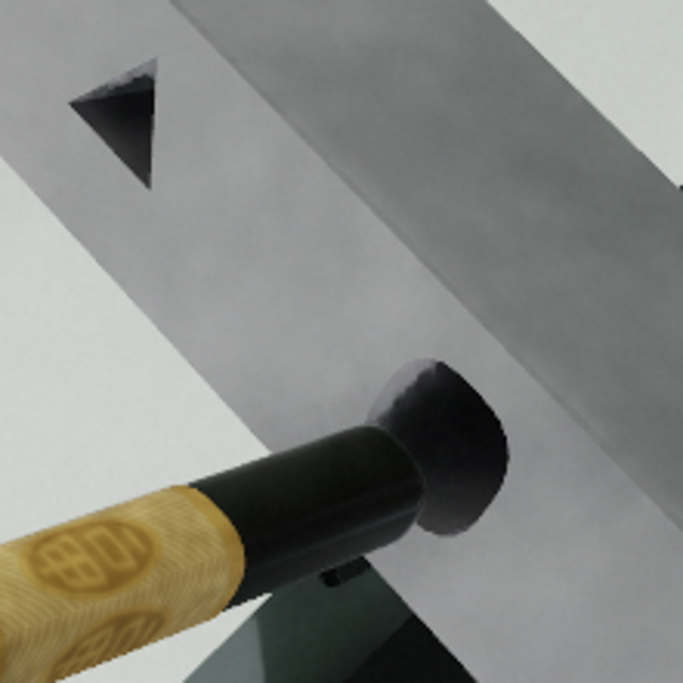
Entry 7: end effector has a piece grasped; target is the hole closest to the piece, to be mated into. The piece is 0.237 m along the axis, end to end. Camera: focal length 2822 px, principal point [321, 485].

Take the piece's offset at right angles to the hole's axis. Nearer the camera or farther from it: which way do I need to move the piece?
Farther from it.
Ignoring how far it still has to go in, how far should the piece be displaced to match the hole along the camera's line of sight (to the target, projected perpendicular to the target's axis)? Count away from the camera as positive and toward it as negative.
+2.6 mm
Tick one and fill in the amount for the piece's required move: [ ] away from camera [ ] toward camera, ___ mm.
Away from camera, 2.6 mm
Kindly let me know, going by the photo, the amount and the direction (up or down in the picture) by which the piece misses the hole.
Down, 0.9 mm
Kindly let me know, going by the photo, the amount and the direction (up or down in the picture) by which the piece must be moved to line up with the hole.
Up, 0.9 mm
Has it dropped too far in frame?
Yes
